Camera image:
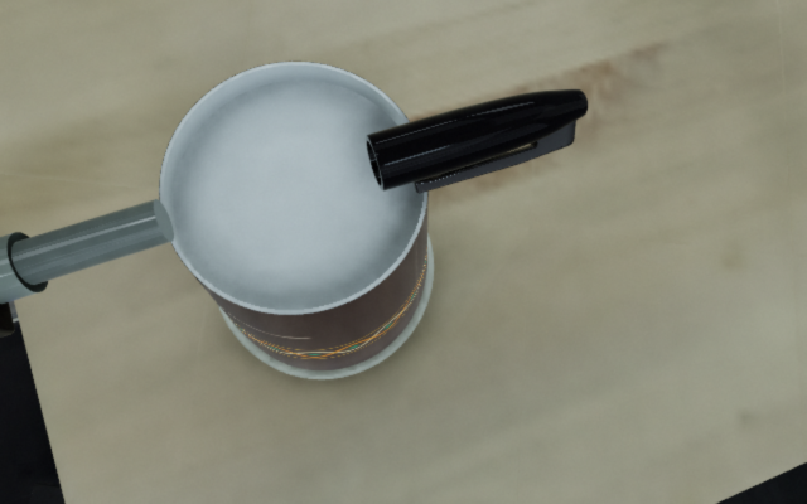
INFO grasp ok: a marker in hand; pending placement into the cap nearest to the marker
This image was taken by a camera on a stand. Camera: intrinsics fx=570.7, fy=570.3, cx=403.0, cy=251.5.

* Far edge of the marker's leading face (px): (170, 218)
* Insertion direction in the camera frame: [0.94, -0.30, 0.13]
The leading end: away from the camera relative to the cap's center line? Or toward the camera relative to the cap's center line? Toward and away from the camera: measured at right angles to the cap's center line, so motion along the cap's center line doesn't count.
Toward
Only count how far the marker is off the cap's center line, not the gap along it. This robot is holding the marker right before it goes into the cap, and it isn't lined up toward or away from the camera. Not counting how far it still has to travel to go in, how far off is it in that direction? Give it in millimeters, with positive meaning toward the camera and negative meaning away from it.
+7.0 mm
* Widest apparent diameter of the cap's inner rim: 47 px
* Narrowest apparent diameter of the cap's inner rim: 6 px
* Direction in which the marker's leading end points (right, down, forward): [0.95, -0.31, 0.08]
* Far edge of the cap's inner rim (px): (371, 164)
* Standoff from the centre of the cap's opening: 44.5 mm
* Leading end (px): (163, 220)
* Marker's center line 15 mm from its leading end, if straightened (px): (87, 243)
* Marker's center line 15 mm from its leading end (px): (88, 243)
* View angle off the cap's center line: 82.7 degrees
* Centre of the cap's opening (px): (374, 163)
